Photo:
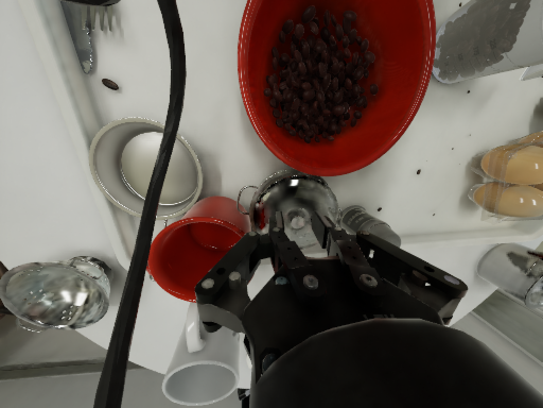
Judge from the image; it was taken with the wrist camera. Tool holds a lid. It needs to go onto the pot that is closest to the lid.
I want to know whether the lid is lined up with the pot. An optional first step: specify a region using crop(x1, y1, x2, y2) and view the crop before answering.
crop(230, 130, 400, 300)
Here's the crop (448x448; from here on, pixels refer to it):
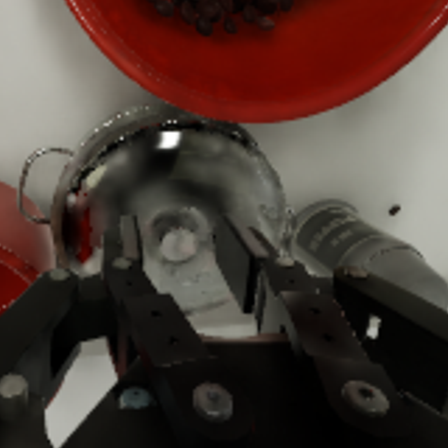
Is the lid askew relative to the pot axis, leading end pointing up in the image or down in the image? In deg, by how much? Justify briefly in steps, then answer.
Leading end at (174, 230)
10 mm back along its center line: (178, 242)
If it were straight, that would be at (181, 240)
The difference has a component of 2.4 px down in the image
At about 2.3 px/mm, that's 2.4 / 2.3 = 1.0 mm
Its rear end leans asin(1.0 / 10) = 6° that way, so its leading end points up in the image
=> up, 6°
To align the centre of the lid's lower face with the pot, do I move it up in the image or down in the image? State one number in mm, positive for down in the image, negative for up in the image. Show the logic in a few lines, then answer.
Leading end at (174, 230), pot at (166, 219)
Gap along the axis ≈ 7.2 mm
Pushed straight on, it lands at (169, 223)
Its miss has a component of 4.4 px down in the image
Scale that way ≈ 2.14 px/mm
Offset = 4.4 / 2.14 = 2.1 mm
=> -2.1
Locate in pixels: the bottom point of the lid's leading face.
(167, 317)
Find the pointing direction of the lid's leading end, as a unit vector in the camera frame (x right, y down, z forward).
[-0.04, -0.43, 0.90]
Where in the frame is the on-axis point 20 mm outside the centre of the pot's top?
(179, 239)
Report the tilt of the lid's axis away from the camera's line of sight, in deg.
32°
